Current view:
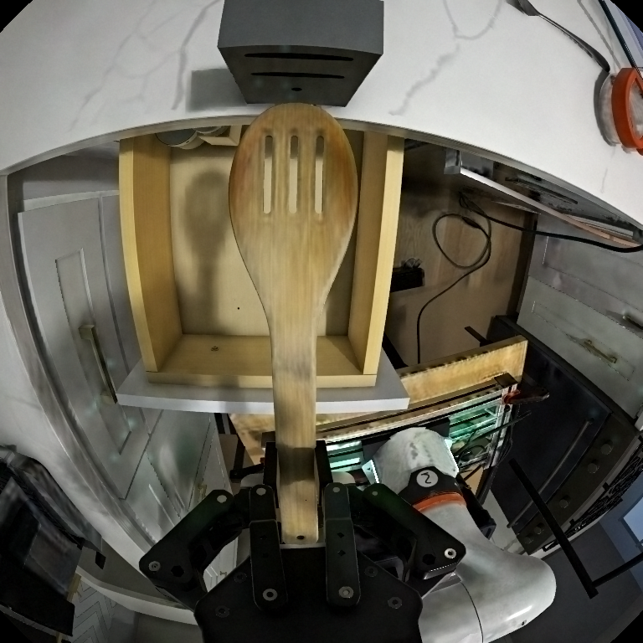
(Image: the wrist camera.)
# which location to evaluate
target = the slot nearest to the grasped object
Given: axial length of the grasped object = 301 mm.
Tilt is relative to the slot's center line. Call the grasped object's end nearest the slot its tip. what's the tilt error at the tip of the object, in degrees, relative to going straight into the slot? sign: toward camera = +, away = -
-10°

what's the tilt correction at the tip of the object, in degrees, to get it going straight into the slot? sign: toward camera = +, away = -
+10°

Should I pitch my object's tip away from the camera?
No.
